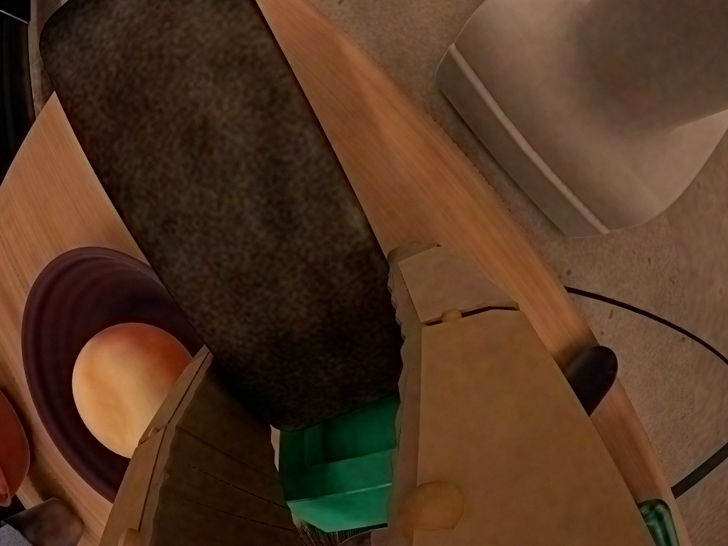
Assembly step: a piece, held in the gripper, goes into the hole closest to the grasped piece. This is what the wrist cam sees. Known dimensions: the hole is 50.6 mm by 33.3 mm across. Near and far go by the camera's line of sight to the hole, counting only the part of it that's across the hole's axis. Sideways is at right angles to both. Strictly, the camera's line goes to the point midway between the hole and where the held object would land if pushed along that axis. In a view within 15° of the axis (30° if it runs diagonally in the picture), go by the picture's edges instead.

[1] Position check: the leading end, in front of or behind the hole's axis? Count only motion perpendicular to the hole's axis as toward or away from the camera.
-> Behind
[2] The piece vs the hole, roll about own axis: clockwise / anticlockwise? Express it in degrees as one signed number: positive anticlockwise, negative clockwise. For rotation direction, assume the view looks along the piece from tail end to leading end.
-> 6
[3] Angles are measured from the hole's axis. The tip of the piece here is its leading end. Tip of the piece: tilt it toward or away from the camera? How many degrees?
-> Away, 10°
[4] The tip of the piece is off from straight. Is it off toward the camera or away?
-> toward
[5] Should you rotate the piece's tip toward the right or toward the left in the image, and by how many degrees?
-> Toward the left, 2°
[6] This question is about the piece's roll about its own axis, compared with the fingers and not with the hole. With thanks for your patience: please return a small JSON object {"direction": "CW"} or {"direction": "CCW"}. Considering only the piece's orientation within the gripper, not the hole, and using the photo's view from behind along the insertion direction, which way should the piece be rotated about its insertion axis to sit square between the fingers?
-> {"direction": "CW"}
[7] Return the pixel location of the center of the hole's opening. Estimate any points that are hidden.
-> (370, 410)
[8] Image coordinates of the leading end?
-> (350, 377)
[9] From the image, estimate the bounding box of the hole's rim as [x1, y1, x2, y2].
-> [304, 355, 453, 467]
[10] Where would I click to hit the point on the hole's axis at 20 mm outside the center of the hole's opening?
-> (351, 378)
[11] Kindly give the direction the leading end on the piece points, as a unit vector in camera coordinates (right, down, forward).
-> [0.40, 0.81, 0.43]
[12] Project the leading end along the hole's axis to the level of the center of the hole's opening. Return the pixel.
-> (368, 407)
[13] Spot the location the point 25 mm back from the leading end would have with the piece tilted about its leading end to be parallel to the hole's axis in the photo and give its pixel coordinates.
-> (320, 323)
